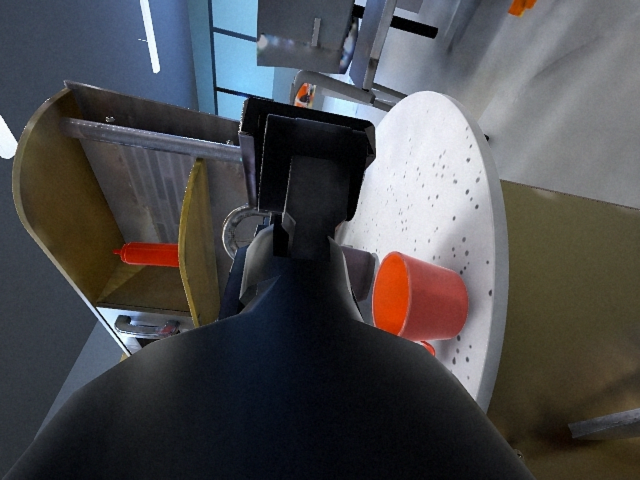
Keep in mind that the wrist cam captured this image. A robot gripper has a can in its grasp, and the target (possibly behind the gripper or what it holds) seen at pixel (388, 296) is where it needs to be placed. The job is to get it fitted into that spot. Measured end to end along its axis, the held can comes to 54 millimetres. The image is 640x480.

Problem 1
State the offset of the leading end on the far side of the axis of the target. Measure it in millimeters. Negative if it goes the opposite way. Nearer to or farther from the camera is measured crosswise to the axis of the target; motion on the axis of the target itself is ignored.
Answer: -27.3
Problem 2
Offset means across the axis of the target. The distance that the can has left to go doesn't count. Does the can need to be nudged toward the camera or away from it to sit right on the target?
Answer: Away from it
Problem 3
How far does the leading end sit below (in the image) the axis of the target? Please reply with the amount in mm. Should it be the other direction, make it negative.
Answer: -8.5
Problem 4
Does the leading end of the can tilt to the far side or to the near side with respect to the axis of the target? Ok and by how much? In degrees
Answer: near side, 14 deg
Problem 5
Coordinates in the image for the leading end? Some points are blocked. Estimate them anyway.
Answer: (370, 278)
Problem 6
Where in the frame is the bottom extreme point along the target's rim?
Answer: (383, 339)
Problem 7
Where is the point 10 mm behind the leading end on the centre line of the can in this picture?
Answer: (352, 274)
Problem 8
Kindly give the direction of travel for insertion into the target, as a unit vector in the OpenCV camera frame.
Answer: [0.98, 0.15, 0.15]
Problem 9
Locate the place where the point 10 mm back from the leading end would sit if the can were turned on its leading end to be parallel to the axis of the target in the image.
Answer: (352, 276)
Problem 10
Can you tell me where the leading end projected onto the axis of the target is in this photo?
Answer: (353, 291)
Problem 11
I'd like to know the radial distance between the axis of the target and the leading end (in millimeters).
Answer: 28.6 mm
